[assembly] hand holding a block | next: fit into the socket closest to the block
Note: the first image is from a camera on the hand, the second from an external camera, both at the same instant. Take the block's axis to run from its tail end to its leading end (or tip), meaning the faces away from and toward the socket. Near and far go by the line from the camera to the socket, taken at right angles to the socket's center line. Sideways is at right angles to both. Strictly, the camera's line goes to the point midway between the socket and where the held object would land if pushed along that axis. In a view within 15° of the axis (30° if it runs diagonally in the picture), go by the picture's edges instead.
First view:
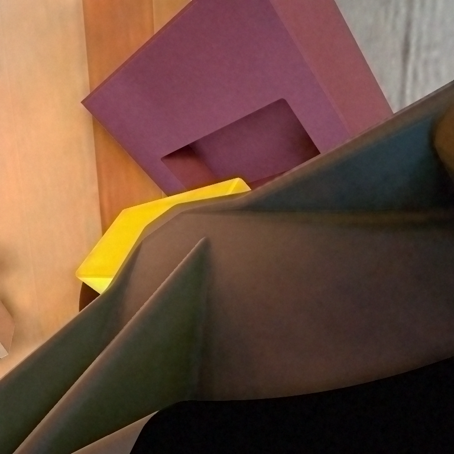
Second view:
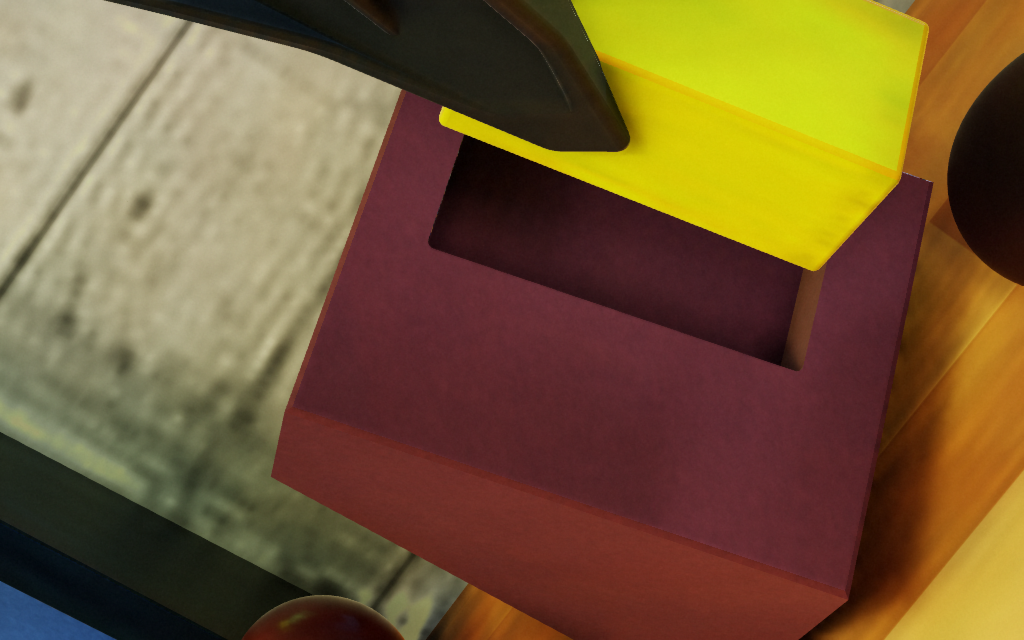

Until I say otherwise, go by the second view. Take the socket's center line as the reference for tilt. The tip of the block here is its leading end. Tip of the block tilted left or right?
Left

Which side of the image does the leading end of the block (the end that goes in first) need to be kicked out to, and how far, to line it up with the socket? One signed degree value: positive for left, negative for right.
-4°

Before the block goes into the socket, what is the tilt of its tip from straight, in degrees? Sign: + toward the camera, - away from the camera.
+4°

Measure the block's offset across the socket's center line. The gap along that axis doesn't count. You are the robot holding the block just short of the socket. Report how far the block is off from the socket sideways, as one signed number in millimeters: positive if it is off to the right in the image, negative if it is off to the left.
-5.7 mm

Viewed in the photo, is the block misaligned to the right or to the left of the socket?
Left

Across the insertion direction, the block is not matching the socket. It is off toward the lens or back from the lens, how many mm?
Toward the lens, 3.7 mm.

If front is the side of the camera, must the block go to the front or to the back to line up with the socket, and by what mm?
To the back, 3.7 mm.
